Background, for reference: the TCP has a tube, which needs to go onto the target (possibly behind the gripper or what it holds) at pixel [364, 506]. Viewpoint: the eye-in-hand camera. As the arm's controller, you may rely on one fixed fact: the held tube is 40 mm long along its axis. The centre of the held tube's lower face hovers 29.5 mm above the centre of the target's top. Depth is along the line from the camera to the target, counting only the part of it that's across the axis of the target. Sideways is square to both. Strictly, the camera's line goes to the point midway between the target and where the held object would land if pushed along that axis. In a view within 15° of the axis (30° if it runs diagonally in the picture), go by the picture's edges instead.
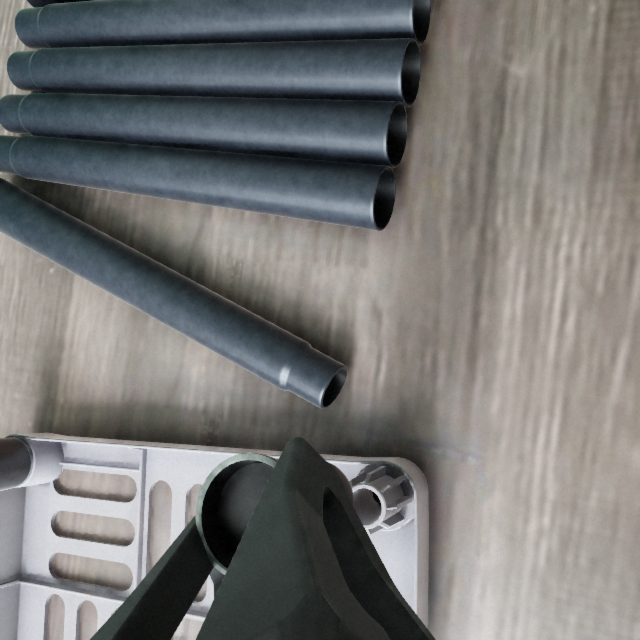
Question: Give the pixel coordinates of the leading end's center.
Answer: (317, 500)
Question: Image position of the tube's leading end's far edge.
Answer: (285, 518)
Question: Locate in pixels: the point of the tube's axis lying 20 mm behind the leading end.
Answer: (286, 507)
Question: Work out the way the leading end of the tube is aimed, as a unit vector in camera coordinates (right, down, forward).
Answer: [0.38, 0.18, 0.91]
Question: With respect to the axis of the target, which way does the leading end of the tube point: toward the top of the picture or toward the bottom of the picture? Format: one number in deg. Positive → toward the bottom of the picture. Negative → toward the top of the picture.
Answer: 5
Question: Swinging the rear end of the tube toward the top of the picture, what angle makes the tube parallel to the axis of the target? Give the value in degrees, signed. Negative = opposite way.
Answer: -5
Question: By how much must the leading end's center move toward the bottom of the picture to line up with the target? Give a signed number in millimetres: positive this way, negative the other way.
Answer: 7.8
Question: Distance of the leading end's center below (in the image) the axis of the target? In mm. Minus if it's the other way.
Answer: -7.8
